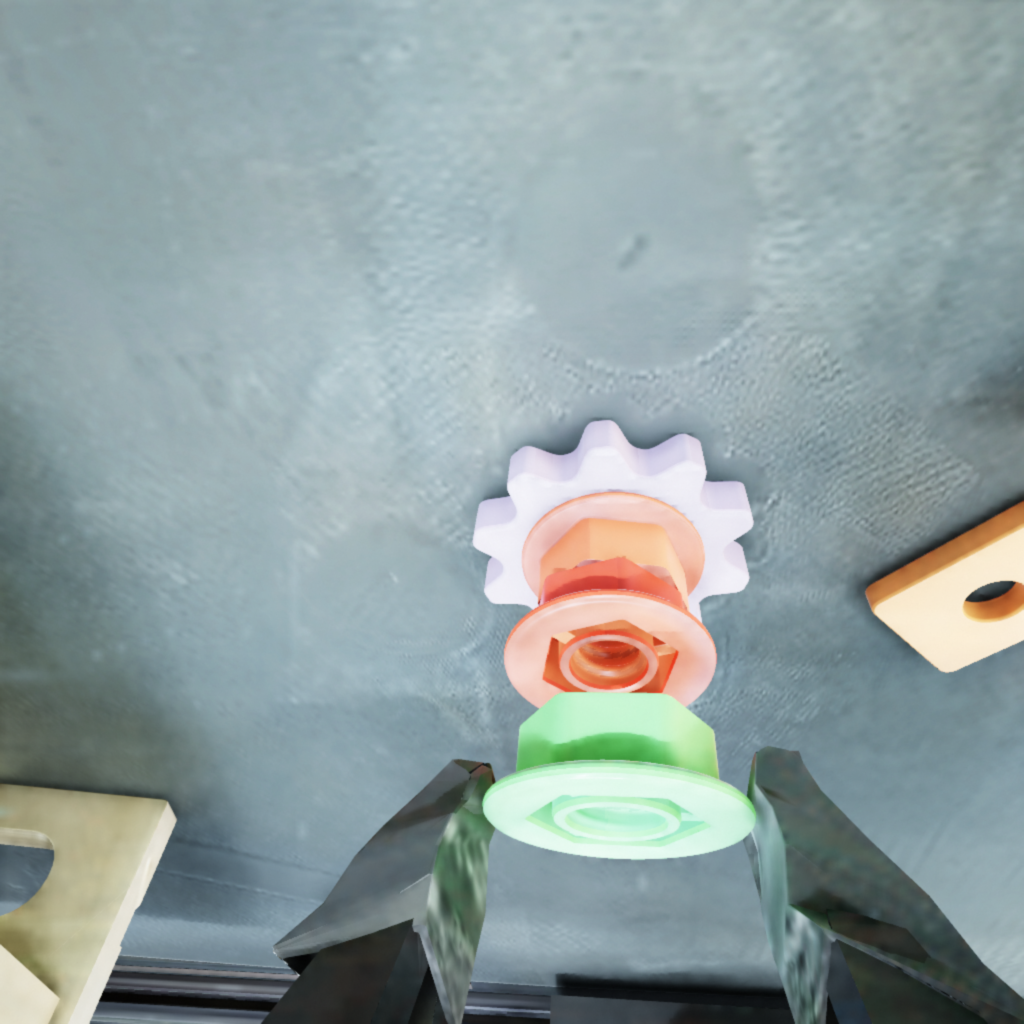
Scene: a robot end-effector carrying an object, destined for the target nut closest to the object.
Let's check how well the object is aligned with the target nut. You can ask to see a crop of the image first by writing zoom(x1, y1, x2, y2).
zoom(400, 380, 930, 910)
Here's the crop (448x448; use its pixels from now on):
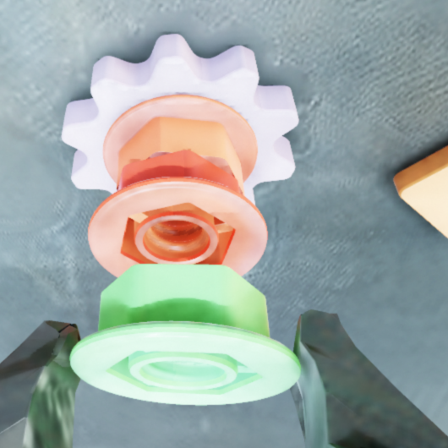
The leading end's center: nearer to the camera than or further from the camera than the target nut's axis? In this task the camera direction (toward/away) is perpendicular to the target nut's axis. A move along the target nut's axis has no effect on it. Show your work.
Leading end at [181, 295], target nut at [176, 244]
Gap along the axis ≈ 17.3 mm
Pushed straight on, it lands at [178, 213]
Its miss has a component of 30.8 px nearer to the camera
Scale that way ≈ 3.34 px/mm
Offset = 30.8 / 3.34 = 9.2 mm
So: Nearer
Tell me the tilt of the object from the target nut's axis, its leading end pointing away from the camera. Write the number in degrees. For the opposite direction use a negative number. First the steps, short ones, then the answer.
If it were straight, the object would be seen about 57° from end-on
It's seen about 67° from end-on
Its tail end leans 67 - 57 = 10° further from the camera, so its leading end points nearer to the camera
So: -10
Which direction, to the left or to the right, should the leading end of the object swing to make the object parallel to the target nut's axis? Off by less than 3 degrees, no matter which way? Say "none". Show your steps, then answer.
Leading end at [181, 295]
10 mm back along its center line: [182, 357]
If it were straight, that would be at [183, 353]
The difference has a component of 1.5 px to the left
At about 6.6 px/mm, that's 1.5 / 6.6 = 0.2 mm
Its tail end leans asin(0.2 / 10) = 1° that way, so its leading end points to the right
So: none
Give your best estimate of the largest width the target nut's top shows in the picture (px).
180 px
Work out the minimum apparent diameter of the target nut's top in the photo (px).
111 px
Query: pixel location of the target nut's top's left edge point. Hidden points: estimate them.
[87, 245]
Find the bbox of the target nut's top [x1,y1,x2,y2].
[88, 183, 268, 294]
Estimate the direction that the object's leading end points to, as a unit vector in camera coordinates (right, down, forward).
[0.08, -0.78, 0.63]
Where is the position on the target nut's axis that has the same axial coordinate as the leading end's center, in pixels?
[179, 325]
